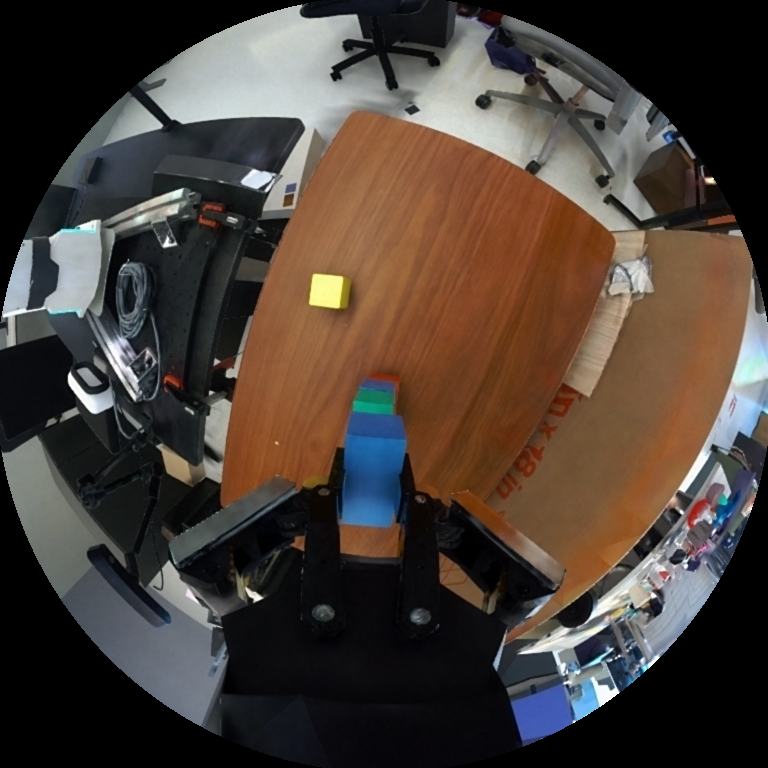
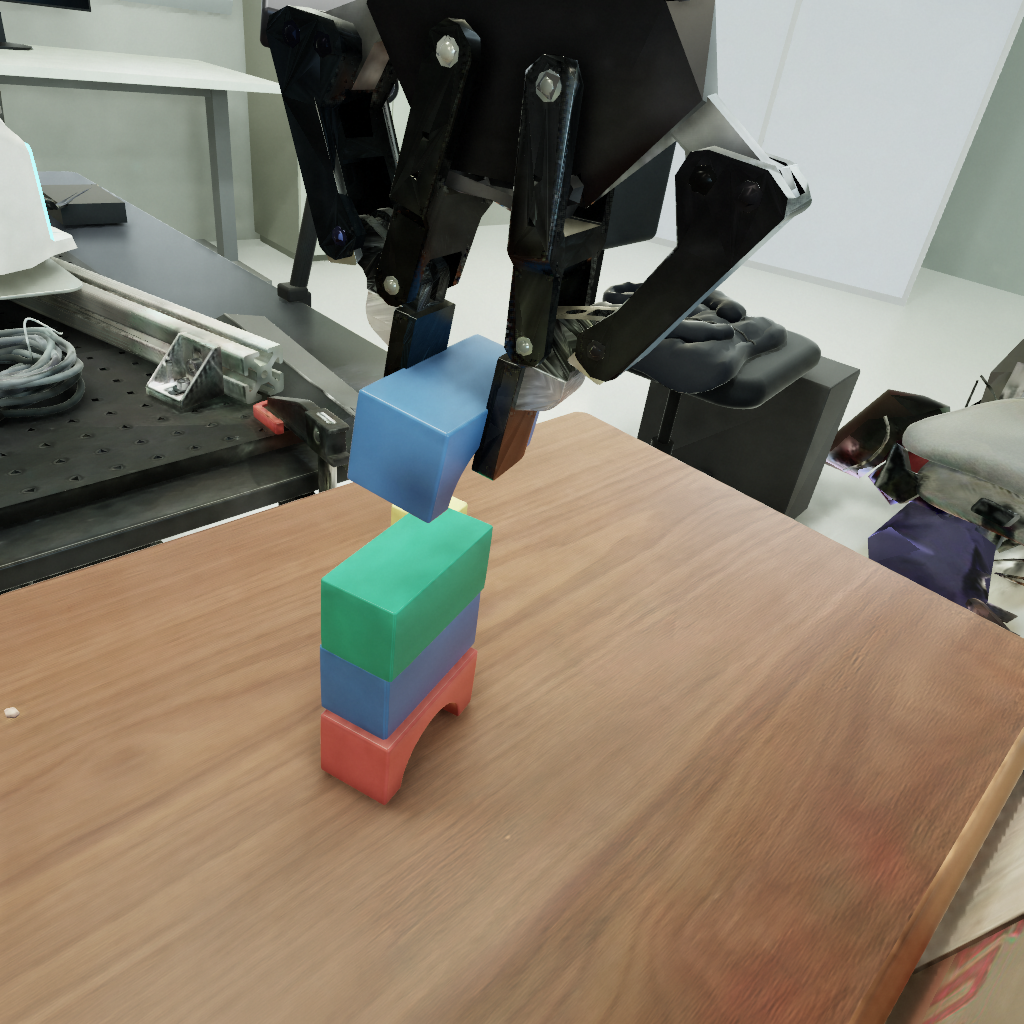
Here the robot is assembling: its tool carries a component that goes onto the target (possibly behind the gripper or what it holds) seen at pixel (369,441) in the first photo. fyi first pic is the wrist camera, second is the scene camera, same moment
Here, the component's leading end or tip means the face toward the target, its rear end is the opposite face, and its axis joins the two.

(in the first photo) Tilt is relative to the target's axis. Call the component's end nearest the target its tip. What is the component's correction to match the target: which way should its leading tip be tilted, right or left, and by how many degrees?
Right, 7 degrees
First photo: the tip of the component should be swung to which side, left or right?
right
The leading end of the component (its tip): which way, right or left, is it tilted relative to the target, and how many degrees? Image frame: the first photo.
Left, 7°
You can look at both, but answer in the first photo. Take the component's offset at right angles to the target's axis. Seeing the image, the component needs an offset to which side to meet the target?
The left
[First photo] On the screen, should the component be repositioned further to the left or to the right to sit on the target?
It should be repositioned further to the left.
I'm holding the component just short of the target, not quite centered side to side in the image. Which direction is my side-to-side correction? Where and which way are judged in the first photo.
Leftward.
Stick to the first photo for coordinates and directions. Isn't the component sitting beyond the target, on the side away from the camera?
No
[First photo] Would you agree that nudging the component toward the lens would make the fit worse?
Yes
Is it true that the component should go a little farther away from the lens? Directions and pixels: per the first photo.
Yes
